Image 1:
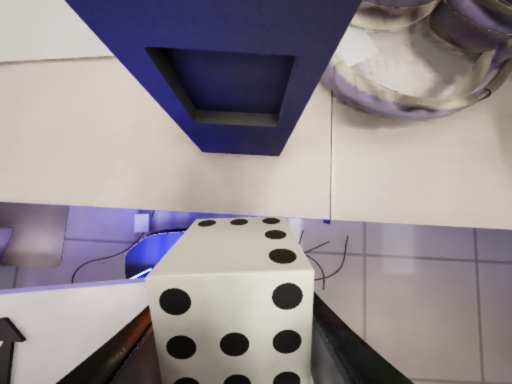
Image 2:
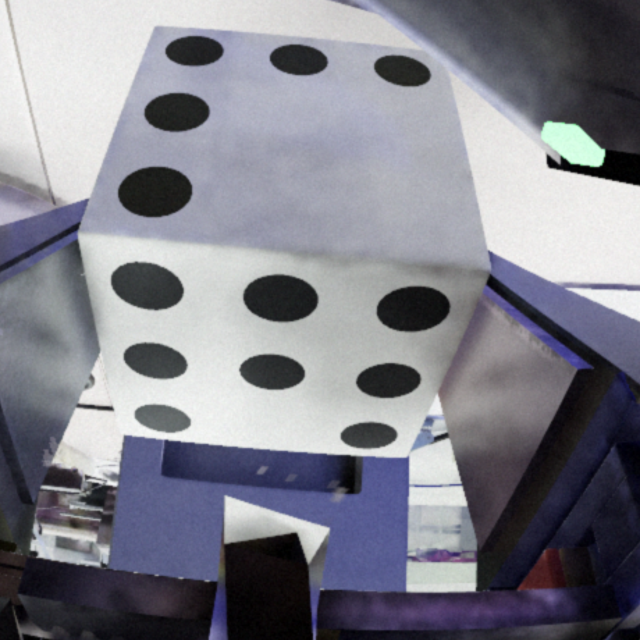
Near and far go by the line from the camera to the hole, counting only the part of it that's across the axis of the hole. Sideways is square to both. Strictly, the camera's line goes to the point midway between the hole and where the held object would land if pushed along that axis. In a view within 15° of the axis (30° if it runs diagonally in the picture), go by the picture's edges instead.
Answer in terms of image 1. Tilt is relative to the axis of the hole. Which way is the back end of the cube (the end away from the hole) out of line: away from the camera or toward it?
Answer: Away from the camera
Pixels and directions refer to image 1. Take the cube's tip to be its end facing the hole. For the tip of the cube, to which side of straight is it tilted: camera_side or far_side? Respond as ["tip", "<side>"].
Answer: ["tip", "camera_side"]
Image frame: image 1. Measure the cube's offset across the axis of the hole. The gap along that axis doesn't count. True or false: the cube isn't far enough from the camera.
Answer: True
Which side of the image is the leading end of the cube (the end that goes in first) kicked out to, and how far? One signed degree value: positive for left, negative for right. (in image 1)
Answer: 6°
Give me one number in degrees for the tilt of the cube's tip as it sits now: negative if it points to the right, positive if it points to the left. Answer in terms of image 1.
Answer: +6°
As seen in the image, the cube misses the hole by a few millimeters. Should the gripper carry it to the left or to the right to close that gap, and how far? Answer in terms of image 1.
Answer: To the left, 7 mm
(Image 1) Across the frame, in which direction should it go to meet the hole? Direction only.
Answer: left
